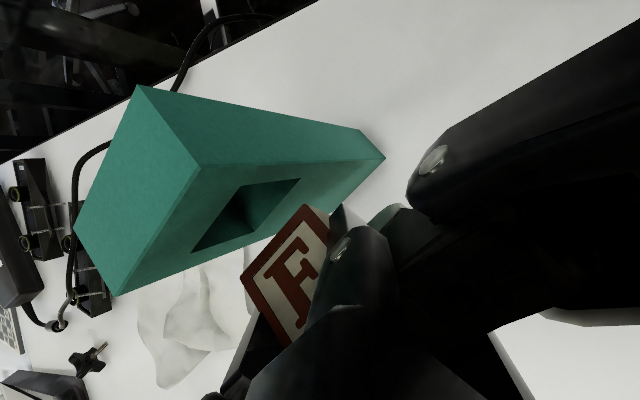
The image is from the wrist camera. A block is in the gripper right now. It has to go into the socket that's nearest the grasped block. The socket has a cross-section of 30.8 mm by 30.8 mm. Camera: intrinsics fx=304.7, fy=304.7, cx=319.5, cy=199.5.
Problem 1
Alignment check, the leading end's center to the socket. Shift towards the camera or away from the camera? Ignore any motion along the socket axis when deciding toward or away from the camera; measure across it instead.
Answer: Towards
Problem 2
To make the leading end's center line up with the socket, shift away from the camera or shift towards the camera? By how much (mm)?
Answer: Towards, 1.5 mm
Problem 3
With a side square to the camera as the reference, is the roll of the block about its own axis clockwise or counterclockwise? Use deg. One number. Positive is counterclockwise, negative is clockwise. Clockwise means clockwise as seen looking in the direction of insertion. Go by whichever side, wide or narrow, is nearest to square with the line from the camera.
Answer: 20
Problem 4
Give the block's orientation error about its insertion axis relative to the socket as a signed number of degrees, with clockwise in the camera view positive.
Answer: 15°
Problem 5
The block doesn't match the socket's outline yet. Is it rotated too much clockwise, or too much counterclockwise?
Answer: It's rotated too much clockwise.
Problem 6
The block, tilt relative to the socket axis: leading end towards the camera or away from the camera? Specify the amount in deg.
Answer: Away, 19°
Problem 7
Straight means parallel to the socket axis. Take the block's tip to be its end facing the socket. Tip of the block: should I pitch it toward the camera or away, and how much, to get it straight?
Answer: Toward, 19°
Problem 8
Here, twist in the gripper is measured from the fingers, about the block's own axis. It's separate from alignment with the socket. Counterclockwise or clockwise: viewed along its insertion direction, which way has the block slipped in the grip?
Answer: It has slipped clockwise in the grip.
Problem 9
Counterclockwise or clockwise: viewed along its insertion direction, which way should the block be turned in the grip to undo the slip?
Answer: It should be turned counterclockwise in the grip.
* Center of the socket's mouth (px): [249, 213]
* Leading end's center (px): [298, 247]
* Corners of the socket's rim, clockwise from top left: [240, 185], [301, 177], [254, 231], [188, 254]
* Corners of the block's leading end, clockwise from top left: [304, 201], [347, 222], [293, 281], [237, 277]
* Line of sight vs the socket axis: 71°
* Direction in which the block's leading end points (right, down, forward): [-0.59, -0.62, 0.52]
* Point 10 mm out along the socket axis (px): [267, 236]
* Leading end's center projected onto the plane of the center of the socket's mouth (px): [263, 204]
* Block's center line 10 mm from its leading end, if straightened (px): [317, 271]
